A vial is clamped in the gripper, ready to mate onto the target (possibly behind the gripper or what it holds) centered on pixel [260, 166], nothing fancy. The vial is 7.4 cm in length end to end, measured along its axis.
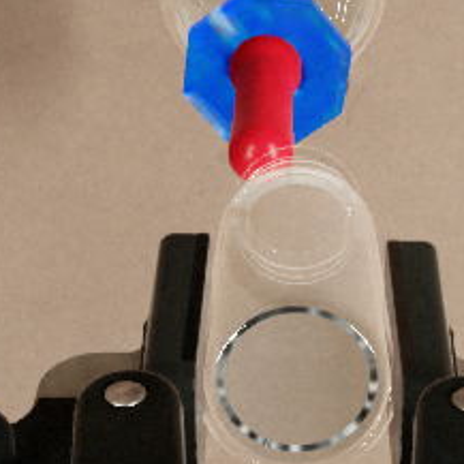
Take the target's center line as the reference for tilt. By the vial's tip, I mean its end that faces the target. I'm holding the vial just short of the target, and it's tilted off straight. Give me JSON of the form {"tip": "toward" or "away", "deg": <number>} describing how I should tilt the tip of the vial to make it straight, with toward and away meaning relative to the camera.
{"tip": "toward", "deg": 12}

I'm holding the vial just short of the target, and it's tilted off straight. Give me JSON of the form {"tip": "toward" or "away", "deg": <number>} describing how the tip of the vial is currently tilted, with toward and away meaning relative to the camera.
{"tip": "away", "deg": 12}

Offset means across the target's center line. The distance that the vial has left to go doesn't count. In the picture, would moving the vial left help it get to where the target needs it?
Yes

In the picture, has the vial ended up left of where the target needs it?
No

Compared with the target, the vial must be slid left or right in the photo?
Left

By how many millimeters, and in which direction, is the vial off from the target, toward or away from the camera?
1.6 mm away from the camera
